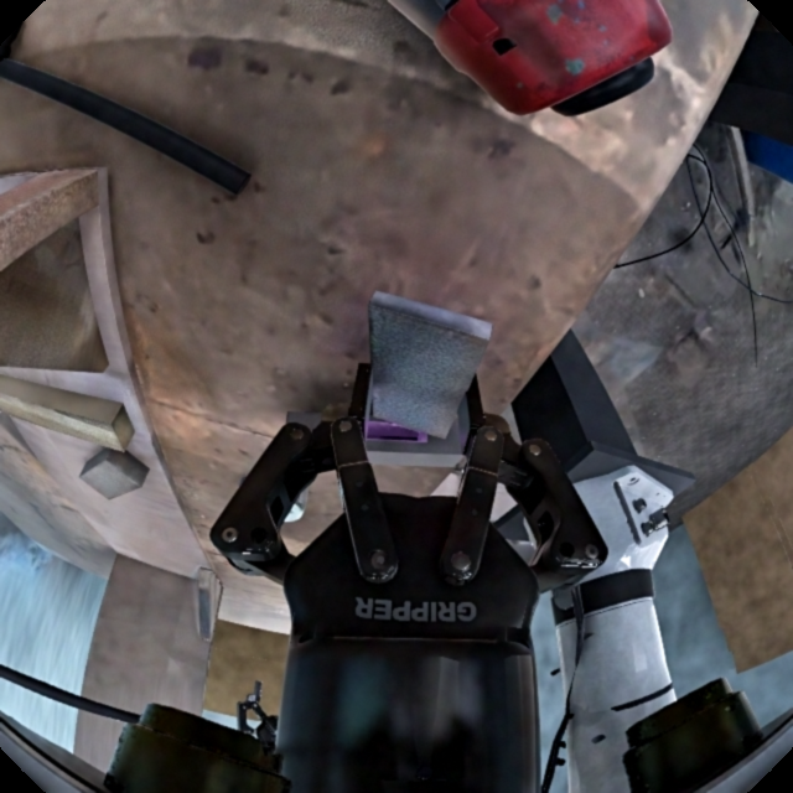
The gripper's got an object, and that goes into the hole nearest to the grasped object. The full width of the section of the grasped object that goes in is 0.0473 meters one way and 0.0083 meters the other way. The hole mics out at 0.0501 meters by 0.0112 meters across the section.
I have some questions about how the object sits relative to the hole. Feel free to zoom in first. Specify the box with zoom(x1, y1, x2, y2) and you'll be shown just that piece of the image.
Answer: zoom(230, 250, 480, 500)
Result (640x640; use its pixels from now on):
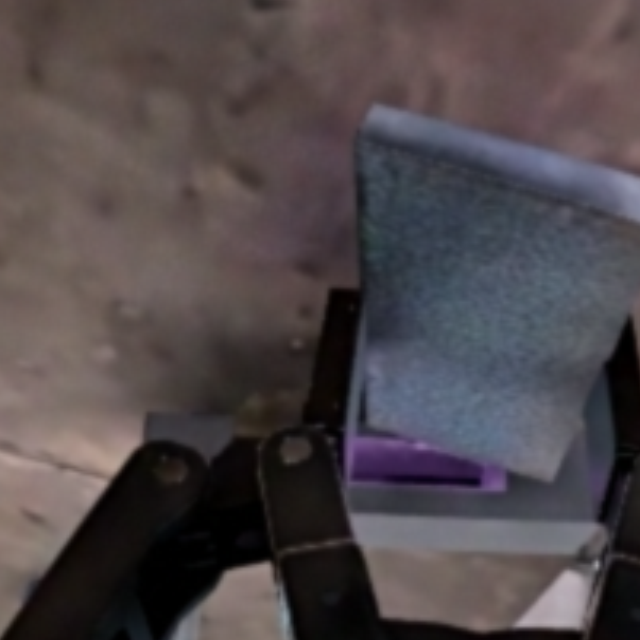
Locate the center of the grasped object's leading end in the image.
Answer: (463, 441)
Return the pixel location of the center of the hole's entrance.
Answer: (393, 462)
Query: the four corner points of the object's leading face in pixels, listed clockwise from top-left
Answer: (377, 399), (559, 453), (551, 483), (366, 428)
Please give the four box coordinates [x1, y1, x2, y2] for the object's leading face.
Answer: [366, 399, 559, 483]
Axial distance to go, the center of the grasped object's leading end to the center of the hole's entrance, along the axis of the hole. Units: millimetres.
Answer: Hard to tell from this far: about 0 to 21 mm. A closer look would help.
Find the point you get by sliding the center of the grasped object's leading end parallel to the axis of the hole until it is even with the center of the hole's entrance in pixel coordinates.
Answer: (460, 453)
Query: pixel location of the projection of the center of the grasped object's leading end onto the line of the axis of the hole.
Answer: (393, 450)
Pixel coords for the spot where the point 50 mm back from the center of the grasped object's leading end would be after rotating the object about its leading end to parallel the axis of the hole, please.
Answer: (479, 364)
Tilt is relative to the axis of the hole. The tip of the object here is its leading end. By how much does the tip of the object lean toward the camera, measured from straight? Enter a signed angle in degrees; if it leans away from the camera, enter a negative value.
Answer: 4.2°
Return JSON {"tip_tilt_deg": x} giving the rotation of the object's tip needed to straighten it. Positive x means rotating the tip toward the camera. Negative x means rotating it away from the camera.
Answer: {"tip_tilt_deg": -4.2}
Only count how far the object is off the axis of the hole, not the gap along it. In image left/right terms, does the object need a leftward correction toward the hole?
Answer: Yes
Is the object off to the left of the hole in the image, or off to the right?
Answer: It's off to the right.
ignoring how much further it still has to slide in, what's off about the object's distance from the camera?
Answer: it's too far
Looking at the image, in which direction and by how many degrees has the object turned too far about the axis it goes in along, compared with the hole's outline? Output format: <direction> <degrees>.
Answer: clockwise 15.1
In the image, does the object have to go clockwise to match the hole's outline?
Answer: No.
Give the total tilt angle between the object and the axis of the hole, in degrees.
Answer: 4.3 degrees
